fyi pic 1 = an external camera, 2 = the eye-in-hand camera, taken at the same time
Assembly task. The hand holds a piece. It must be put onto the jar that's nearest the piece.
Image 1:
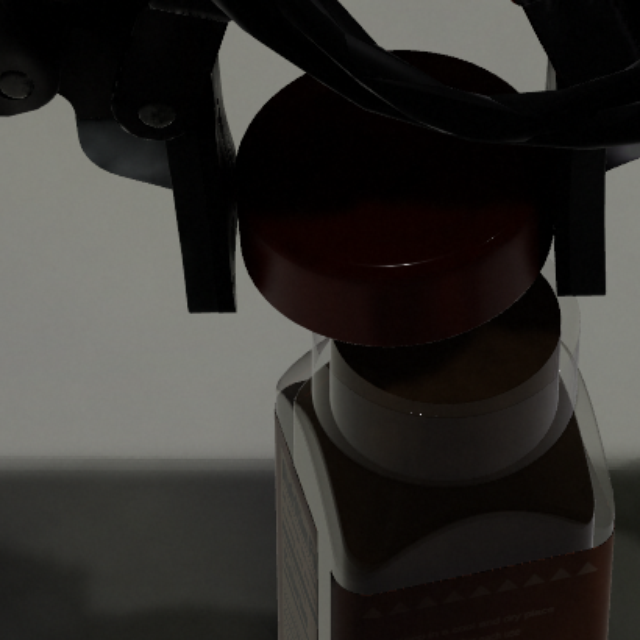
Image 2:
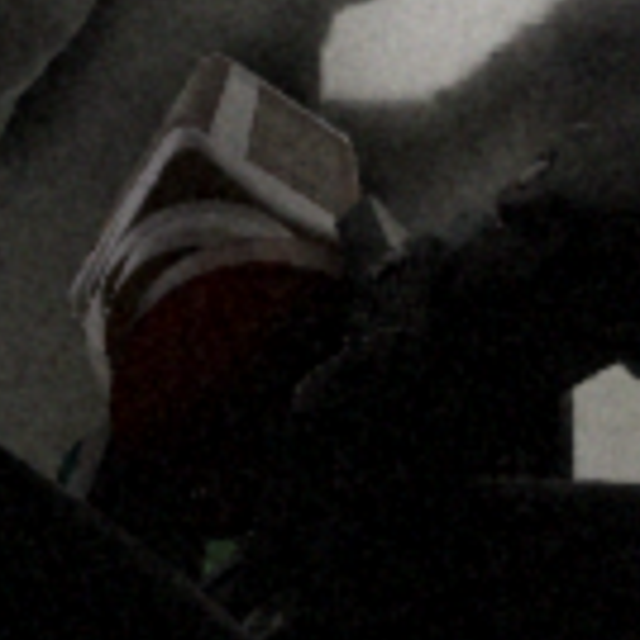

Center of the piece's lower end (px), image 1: (396, 230)
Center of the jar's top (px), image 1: (446, 317)
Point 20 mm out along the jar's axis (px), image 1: (447, 219)
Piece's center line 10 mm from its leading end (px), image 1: (393, 182)
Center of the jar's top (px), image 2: (205, 342)
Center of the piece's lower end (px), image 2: (265, 375)
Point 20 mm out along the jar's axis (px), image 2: (194, 398)
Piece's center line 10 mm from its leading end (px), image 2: (264, 400)
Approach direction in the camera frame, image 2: [-0.04, -0.44, 0.90]
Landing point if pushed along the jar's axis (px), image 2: (267, 346)
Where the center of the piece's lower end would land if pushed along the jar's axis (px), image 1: (396, 282)
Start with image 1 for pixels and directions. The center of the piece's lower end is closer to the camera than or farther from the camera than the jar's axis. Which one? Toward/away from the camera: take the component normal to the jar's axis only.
Farther
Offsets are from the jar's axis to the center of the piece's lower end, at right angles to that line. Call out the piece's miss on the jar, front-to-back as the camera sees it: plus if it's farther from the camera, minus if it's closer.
+6.9 mm
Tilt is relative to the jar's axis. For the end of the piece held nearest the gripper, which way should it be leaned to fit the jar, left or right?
right
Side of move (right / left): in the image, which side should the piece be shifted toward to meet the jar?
Right
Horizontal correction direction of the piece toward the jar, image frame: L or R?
R
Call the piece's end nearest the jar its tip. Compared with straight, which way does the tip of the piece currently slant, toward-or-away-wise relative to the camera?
Away from the camera
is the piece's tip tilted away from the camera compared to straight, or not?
yes
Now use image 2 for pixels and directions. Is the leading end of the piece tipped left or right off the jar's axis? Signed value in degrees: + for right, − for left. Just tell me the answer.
0
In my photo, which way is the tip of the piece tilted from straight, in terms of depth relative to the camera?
Away from the camera
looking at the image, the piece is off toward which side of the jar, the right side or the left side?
the right side
